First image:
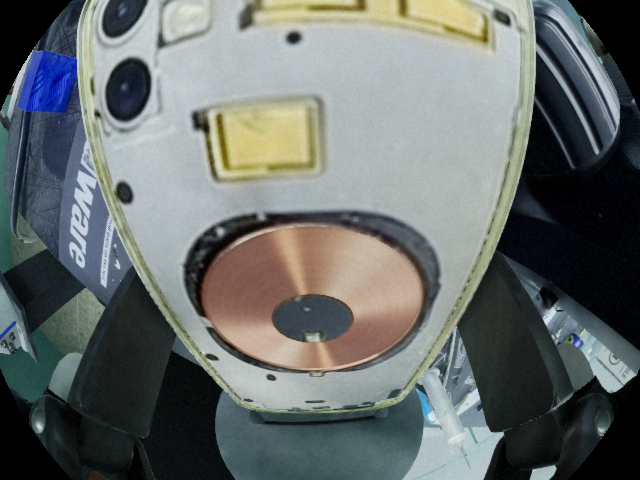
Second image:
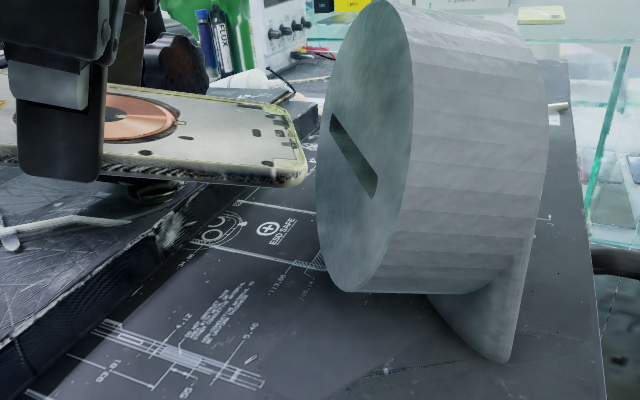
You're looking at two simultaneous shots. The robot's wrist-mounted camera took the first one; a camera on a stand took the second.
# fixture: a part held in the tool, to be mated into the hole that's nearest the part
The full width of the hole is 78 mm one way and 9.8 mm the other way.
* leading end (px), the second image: [297, 141]
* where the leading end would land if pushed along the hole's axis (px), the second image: [348, 147]
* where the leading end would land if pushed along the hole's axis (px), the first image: [321, 417]
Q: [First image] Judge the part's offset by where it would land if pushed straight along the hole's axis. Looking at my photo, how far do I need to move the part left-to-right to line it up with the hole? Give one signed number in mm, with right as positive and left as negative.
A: -2 mm
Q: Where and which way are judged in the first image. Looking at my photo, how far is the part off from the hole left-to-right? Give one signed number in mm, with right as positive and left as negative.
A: +2 mm
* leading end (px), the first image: [320, 406]
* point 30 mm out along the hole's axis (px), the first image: [316, 401]
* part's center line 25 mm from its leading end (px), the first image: [319, 390]
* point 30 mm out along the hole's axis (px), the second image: [279, 142]
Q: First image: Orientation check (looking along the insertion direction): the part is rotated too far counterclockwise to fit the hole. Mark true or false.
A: False
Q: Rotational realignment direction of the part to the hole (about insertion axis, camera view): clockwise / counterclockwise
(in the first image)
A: counterclockwise
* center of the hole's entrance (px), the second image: [349, 149]
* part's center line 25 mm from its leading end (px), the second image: [237, 135]
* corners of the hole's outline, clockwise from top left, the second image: [332, 111], [379, 177], [372, 202], [328, 130]
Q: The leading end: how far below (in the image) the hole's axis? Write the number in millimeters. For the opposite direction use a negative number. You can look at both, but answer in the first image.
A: 0
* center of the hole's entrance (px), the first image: [318, 416]
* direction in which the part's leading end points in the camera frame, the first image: [0.03, 0.83, 0.56]
